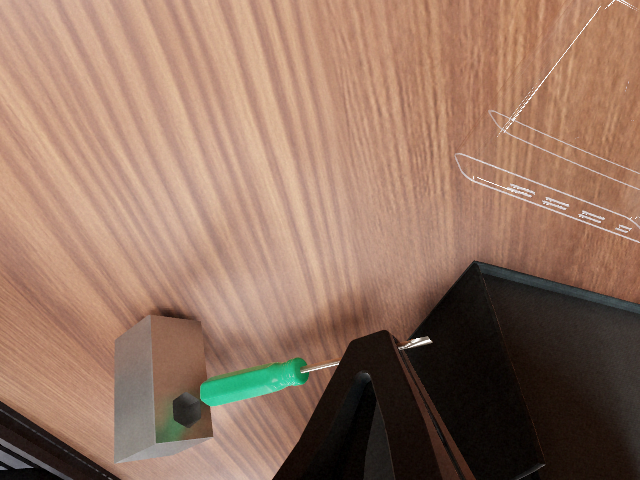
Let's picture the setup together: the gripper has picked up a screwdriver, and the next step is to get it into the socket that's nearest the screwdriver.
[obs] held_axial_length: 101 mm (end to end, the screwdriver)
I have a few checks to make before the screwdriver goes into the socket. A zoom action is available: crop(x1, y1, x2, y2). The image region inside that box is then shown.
crop(130, 330, 280, 480)
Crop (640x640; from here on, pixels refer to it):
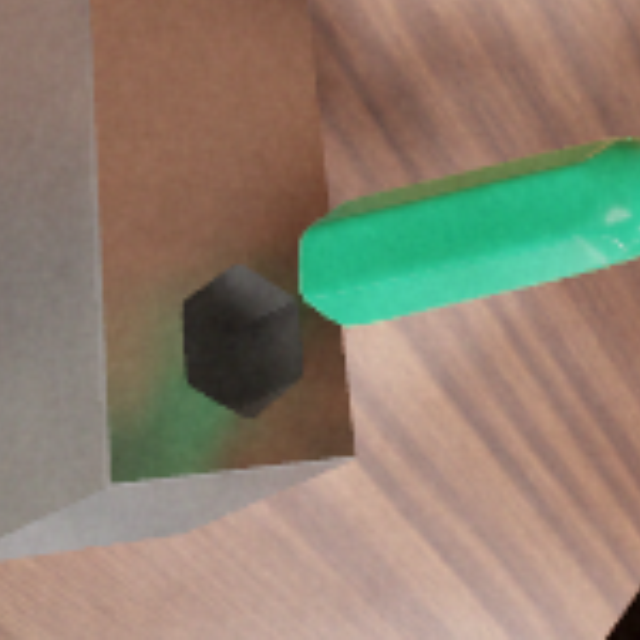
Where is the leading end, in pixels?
(329, 267)
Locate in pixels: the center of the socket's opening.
(243, 339)
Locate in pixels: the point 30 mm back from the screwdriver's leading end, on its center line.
(549, 216)
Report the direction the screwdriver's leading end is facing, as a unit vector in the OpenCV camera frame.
[-0.79, 0.34, 0.51]
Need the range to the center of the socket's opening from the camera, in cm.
19.0 cm
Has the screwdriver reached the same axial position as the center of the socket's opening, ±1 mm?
no
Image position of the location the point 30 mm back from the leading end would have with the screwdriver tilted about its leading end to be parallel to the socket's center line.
(534, 161)
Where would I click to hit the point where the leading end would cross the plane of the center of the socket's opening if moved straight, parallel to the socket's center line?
(295, 285)
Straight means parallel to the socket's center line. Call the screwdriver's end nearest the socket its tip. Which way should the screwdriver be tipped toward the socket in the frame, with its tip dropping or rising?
dropping
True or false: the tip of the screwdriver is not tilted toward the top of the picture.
False
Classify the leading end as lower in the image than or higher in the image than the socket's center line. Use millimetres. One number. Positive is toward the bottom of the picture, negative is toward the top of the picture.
-2.3
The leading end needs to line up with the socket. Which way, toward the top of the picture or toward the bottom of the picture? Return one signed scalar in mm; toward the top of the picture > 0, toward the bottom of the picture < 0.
-2.3
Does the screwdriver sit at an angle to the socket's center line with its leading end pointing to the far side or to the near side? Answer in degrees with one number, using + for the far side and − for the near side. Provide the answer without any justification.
+1.4
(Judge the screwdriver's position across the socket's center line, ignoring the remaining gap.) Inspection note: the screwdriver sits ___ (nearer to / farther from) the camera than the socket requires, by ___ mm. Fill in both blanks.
Farther from, 7.7 mm
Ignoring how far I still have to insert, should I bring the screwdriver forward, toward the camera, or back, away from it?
I should bring it forward.
